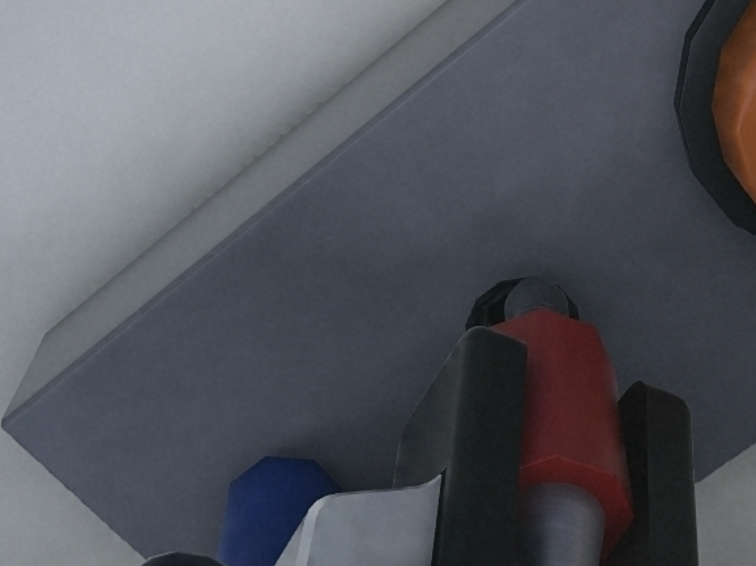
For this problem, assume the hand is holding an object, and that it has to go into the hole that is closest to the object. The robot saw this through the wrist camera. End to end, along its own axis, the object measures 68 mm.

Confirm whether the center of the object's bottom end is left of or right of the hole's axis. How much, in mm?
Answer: Right, 2.7 mm
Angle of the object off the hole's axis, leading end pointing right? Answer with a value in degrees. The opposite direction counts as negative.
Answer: 5
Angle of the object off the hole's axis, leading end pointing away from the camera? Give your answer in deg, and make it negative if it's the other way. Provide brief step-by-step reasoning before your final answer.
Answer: If it were straight, the object would be seen about 24° from end-on
It's seen about 31° from end-on
Its tail end leans 31 - 24 = 7° away from the camera, so its leading end points toward the camera
Answer: -7
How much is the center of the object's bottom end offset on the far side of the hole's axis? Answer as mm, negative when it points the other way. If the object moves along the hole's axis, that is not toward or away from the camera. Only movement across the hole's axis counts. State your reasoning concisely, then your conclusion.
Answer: Leading end at [535, 291], hole at [523, 330]
Gap along the axis ≈ 3.1 mm
Pushed straight in, it lands at [532, 282]
Its miss has a component of 44.6 px toward the camera
Scale that way ≈ 6.9 px/mm
Offset = 44.6 / 6.9 = 6.5 mm
Answer: -6.5
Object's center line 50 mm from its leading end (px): [554, 549]
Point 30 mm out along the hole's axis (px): [547, 440]
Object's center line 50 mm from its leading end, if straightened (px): [586, 495]
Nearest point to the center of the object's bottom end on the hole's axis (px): [525, 339]
